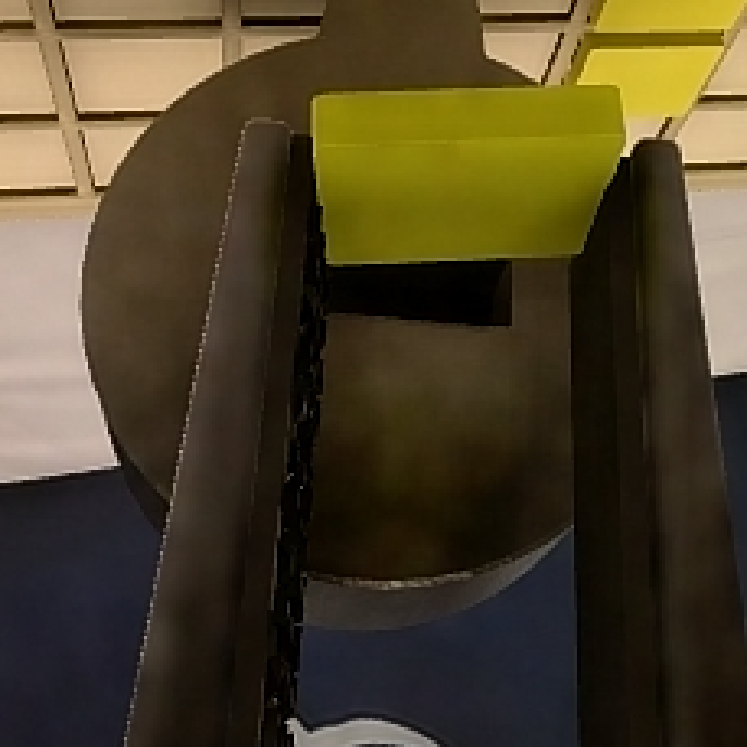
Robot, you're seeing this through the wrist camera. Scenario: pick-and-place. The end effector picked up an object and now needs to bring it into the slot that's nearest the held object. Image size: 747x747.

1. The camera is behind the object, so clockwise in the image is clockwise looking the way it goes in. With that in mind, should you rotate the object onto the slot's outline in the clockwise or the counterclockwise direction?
Rotate it in the clockwise direction.
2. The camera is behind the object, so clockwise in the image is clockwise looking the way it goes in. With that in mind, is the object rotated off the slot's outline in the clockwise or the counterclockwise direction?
It's rotated off in the counterclockwise direction.
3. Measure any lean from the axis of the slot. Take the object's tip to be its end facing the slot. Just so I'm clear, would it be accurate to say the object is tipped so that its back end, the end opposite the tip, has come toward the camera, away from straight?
Yes
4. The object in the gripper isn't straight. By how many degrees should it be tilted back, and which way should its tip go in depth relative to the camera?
3°, tip toward the camera
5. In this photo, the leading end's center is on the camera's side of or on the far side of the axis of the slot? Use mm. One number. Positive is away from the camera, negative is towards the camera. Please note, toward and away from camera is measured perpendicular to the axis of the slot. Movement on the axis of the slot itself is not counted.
-6.8
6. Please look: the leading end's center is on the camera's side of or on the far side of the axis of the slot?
Camera's side
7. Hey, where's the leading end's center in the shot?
(453, 238)
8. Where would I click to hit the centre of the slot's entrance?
(386, 276)
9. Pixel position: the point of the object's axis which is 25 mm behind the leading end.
(470, 114)
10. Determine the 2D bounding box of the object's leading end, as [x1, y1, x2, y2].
[323, 209, 584, 267]
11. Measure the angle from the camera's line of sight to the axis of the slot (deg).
24°
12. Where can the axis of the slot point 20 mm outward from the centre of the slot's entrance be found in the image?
(405, 201)
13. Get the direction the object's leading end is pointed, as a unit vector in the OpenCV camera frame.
[-0.05, 0.47, 0.88]
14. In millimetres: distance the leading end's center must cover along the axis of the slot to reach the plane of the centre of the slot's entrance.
28.7 mm
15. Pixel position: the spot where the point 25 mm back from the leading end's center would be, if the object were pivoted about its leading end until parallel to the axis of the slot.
(499, 106)
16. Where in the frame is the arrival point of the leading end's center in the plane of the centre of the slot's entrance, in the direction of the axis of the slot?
(417, 341)
